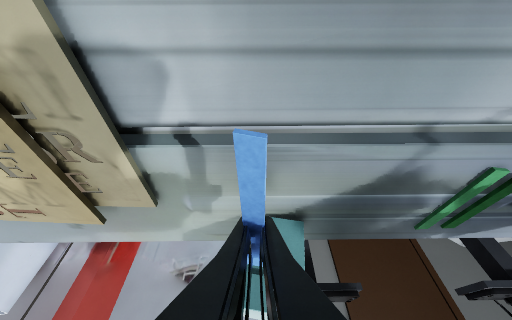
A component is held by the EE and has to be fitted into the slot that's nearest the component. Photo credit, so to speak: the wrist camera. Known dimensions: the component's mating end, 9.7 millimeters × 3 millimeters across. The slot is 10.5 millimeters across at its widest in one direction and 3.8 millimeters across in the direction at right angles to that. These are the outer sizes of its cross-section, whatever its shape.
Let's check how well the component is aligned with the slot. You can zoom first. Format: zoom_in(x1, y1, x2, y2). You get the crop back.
zoom_in(210, 210, 310, 310)
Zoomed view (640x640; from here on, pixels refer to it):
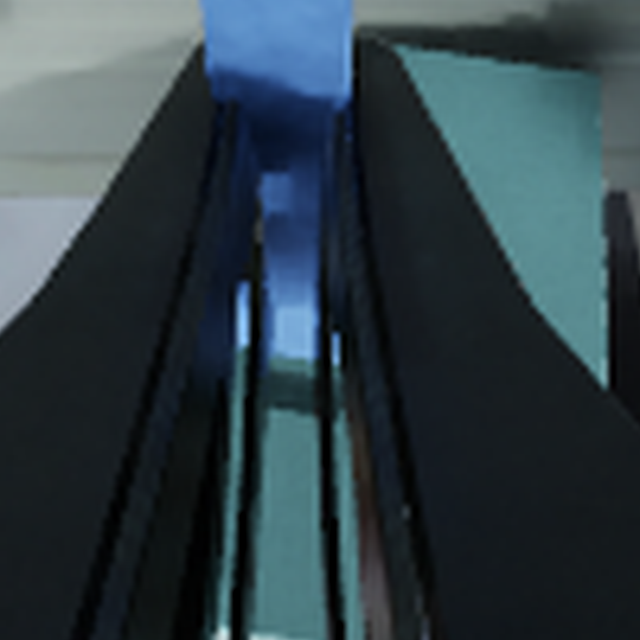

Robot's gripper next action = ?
Swing the component's back end 7° toward the bottom of the picture, pivoting on its leading end. Move the component 2.8 mm toward the top of the picture. Then slide it straight in.

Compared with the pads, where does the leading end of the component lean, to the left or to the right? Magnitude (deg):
0°

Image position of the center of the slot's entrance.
(296, 392)

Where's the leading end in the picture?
(291, 339)

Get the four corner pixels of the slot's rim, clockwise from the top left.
(252, 364), (345, 381), (341, 420), (245, 403)

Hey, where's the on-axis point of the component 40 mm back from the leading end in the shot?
(285, 85)

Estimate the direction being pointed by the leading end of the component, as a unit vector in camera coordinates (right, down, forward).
[0.01, 0.79, 0.61]

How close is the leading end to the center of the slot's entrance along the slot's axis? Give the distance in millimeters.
Hard to tell when looking along the axis: probably 22 to 38 mm. A side view would help.

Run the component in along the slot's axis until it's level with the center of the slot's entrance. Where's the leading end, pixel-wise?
(291, 421)

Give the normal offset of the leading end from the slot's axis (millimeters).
2.8 mm
